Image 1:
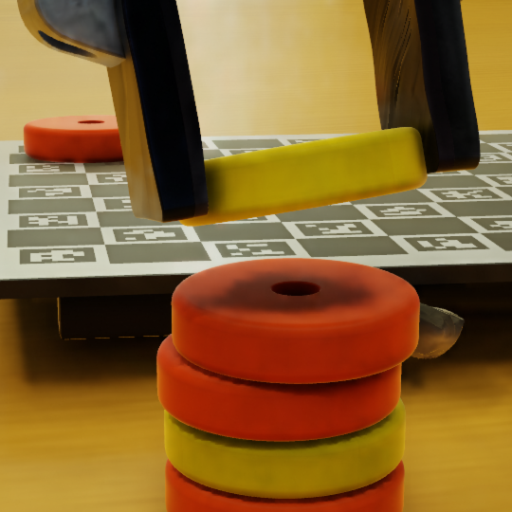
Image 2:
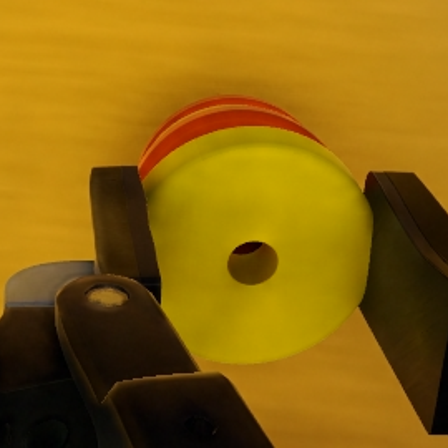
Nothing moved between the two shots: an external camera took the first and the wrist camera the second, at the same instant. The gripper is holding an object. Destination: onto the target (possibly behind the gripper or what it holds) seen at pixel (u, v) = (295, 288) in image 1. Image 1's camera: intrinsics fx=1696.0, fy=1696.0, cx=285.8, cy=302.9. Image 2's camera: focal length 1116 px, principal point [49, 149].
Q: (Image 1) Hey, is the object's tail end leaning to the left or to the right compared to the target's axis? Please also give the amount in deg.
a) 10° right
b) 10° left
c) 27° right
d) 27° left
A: b

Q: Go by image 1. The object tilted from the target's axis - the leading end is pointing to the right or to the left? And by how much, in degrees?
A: 10° right

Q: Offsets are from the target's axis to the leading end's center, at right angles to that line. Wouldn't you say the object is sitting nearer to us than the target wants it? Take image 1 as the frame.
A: Yes

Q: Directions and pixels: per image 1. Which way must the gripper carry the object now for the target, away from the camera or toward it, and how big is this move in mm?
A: Away from the camera, 1 mm.

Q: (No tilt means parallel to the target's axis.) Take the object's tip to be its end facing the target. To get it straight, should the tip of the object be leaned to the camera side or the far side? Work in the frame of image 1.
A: Lean it 13° to the far side.

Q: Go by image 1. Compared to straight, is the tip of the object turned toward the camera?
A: Yes
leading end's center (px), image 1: [303, 207]
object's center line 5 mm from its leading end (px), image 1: [298, 174]
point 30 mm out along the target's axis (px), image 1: [297, 93]
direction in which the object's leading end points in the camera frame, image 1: [0.17, 0.98, 0.07]
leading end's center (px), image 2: [242, 233]
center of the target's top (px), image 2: [239, 223]
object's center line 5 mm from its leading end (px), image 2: [248, 249]
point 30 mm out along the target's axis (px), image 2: [257, 271]
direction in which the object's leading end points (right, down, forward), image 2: [-0.01, -0.42, 0.91]
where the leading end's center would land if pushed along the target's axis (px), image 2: [235, 215]
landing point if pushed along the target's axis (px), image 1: [303, 290]

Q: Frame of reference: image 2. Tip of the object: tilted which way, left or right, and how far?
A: 5° to the left

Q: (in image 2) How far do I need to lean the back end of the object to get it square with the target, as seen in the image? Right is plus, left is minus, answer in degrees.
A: -5°

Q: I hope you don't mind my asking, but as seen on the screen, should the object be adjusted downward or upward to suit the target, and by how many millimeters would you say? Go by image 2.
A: Downward, 1 mm
